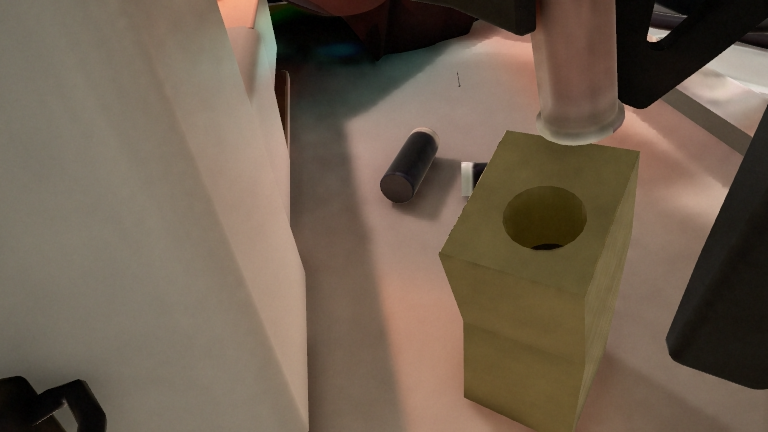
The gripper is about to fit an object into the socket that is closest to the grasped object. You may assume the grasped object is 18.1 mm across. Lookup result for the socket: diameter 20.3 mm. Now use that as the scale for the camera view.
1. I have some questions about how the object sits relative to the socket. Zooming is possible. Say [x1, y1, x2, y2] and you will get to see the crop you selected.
[418, 0, 768, 350]
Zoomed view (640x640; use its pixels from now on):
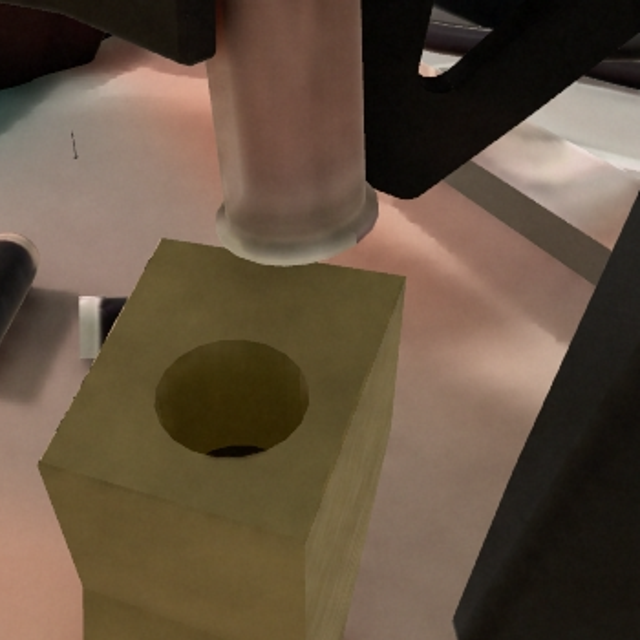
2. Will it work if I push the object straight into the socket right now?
Not yet. Swing the object's tail end 2° to the right and 9° nearer to the camera, pivoting on its leading end. Shift the object 9 mm to the left and 7 mm nearer to the camera. Then push it straight in.
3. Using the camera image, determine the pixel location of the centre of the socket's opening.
(229, 396)
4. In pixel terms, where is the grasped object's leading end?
(295, 223)
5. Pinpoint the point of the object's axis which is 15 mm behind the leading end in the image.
(286, 110)
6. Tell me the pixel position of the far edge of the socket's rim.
(228, 339)
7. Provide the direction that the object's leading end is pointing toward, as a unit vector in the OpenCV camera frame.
[0.29, 0.72, 0.63]
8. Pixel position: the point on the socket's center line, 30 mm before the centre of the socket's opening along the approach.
(213, 238)
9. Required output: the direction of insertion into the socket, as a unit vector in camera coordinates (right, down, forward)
[0.28, 0.61, 0.74]
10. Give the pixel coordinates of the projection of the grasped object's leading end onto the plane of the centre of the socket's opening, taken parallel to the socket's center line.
(297, 355)
